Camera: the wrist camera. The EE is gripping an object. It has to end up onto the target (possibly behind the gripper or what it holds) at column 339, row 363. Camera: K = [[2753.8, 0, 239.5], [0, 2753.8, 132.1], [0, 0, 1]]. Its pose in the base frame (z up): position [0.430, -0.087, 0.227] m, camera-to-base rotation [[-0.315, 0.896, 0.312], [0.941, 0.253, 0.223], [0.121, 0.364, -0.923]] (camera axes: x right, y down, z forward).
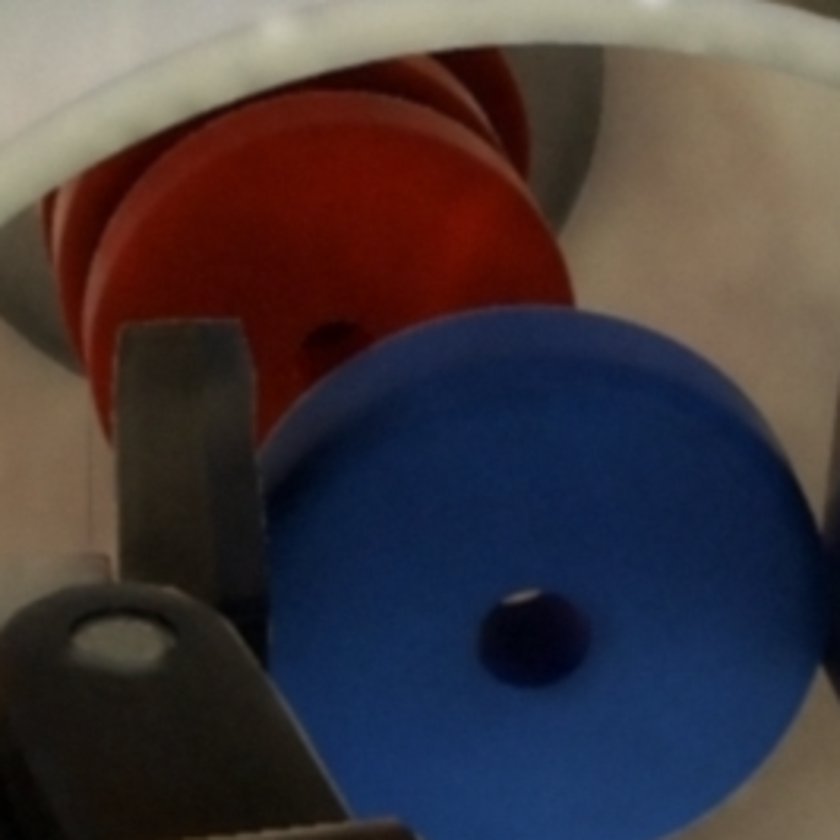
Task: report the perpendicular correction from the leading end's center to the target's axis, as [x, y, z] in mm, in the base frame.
[3.4, -5.3, 0.0]
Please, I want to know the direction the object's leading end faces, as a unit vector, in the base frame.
[-0.05, 0.06, -1.00]
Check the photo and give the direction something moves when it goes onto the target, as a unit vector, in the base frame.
[0.00, 0.00, -1.00]
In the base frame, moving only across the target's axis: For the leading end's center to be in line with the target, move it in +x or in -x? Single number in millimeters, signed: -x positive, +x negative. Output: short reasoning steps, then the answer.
Move right ≈ -6.3 mm, along [-0.62, 0.78, 0.00]
Move away from the camera ≈ -0.7 mm, along [0.78, 0.62, 0.00]
x: -6.3 × -0.62 + -0.7 × 0.78 = 3.4 mm
Answer: -3.4
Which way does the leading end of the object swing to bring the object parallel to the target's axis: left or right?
Left
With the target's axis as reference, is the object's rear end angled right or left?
Left
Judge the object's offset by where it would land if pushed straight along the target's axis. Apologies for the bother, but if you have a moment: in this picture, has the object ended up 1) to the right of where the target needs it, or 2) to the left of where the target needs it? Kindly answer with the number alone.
1
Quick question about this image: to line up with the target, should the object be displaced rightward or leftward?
It should be displaced leftward.
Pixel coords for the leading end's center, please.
(510, 554)
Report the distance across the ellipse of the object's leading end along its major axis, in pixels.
579 px
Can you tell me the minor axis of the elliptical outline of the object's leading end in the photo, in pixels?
490 px
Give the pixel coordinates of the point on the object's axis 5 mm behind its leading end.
(521, 597)
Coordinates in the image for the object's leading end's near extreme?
(420, 313)
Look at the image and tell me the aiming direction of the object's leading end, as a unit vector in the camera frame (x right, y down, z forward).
[-0.05, -0.39, 0.92]
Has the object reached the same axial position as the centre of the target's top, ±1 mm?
No
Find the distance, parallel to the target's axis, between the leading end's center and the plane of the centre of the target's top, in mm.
31.4 mm
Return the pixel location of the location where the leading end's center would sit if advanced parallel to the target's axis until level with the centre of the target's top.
(421, 340)
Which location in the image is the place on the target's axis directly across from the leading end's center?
(415, 580)
